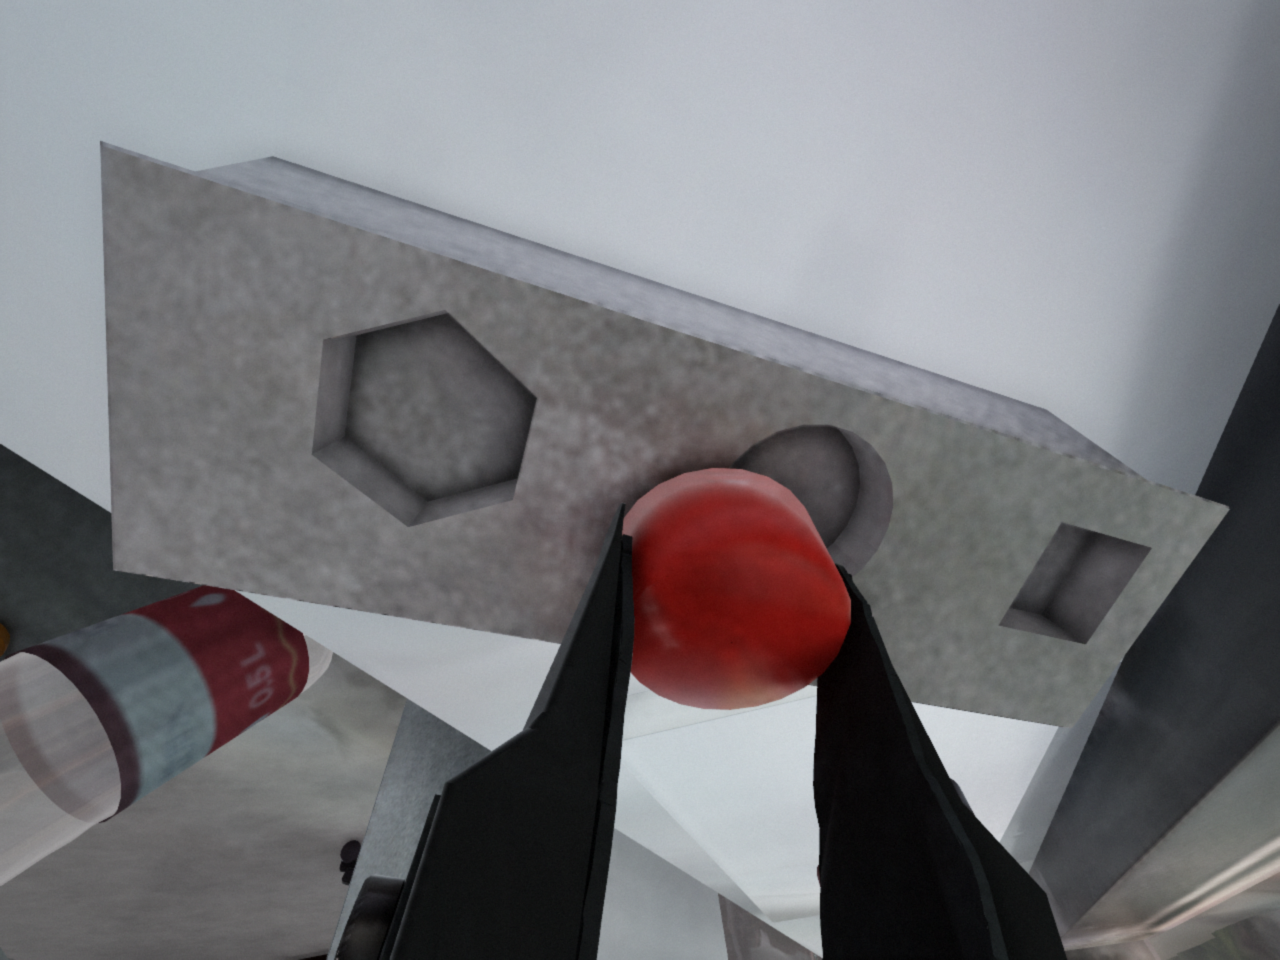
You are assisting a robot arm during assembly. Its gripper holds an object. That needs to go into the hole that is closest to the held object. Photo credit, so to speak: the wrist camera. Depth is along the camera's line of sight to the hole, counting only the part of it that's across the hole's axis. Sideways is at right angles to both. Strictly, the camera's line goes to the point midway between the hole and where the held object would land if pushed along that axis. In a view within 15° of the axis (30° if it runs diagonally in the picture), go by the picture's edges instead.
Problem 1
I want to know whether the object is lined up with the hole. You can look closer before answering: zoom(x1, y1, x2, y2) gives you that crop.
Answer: zoom(290, 170, 940, 820)
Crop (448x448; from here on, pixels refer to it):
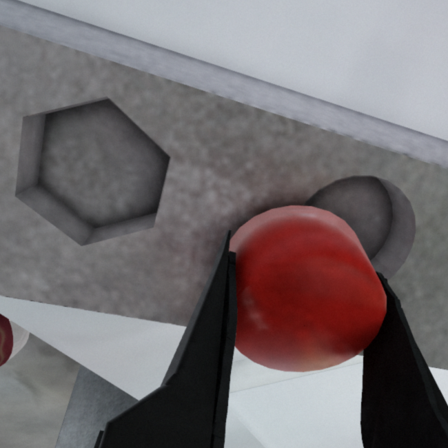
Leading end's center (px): (291,264)
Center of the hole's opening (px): (352,240)
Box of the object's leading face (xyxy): [223, 205, 361, 312]
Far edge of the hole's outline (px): (384,283)
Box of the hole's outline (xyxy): [286, 175, 415, 298]
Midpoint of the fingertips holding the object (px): (305,253)
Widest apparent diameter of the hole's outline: 137 px
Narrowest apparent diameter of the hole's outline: 114 px
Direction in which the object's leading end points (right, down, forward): [0.00, -0.52, 0.86]
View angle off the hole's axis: 35 degrees
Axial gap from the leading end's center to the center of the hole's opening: 5.8 mm
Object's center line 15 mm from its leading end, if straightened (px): (313,302)
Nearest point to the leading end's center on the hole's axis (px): (363,250)
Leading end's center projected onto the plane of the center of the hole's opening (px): (285,253)

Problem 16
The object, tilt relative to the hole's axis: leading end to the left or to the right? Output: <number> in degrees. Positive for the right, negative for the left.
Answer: 12

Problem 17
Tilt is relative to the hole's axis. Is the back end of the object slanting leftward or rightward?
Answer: It slants leftward.

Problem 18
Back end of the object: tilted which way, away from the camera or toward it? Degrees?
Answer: Away from the camera, 5°

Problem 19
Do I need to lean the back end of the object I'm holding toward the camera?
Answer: Yes.
